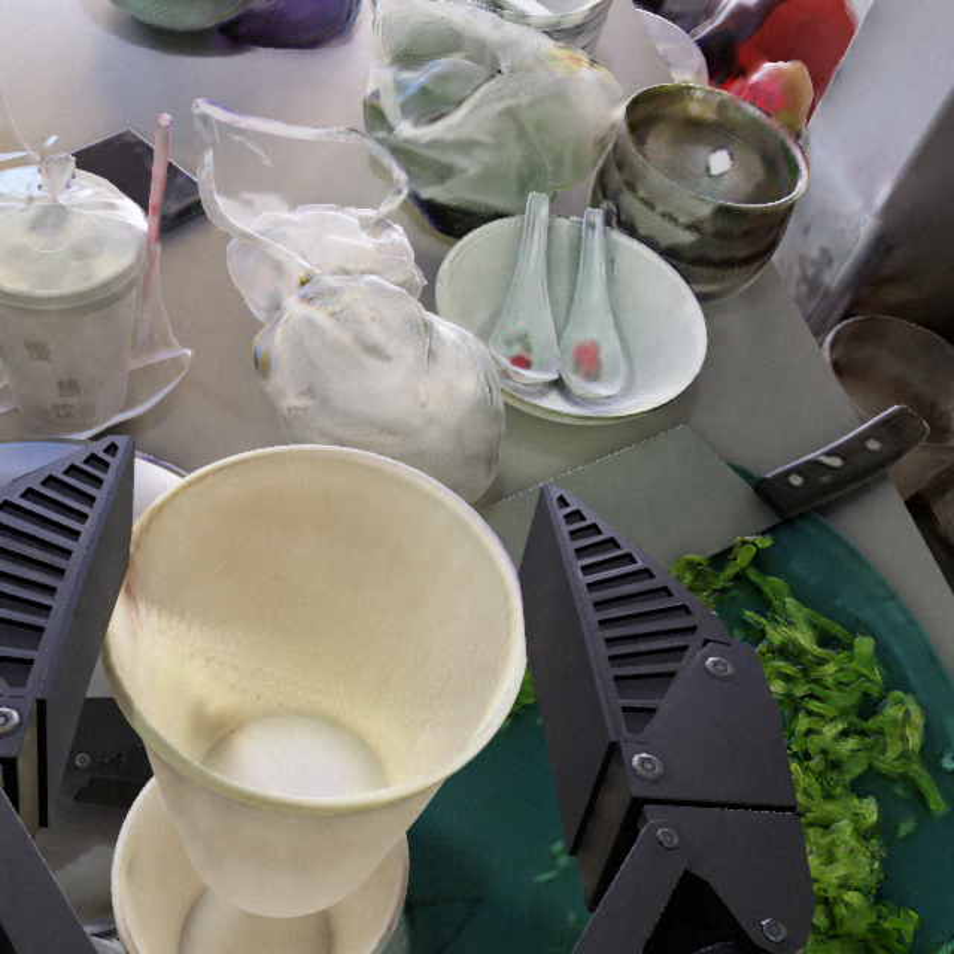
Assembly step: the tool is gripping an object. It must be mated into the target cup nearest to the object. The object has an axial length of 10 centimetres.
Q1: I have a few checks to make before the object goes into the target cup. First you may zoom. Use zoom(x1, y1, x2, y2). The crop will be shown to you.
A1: zoom(0, 464, 490, 954)
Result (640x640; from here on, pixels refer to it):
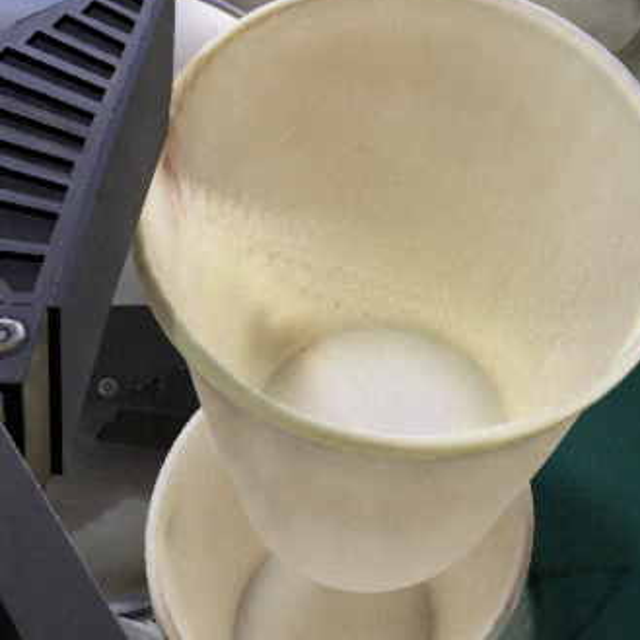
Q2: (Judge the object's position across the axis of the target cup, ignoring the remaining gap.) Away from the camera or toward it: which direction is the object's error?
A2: Away from the camera.
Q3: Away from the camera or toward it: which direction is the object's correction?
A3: Toward the camera.
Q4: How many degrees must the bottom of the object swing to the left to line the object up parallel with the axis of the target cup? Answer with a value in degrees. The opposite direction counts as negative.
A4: 0
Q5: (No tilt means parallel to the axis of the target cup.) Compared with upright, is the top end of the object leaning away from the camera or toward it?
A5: away
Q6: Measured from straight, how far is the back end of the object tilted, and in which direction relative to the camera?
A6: 3°, away from the camera
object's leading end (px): (375, 456)
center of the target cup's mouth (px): (345, 517)
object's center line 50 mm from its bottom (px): (394, 340)
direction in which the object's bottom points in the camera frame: [-0.20, 0.63, 0.75]
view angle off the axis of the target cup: 17 degrees
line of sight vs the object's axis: 22 degrees
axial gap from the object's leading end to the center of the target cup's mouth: 26.1 mm
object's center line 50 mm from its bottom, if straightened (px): (392, 355)
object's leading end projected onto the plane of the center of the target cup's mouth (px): (368, 499)
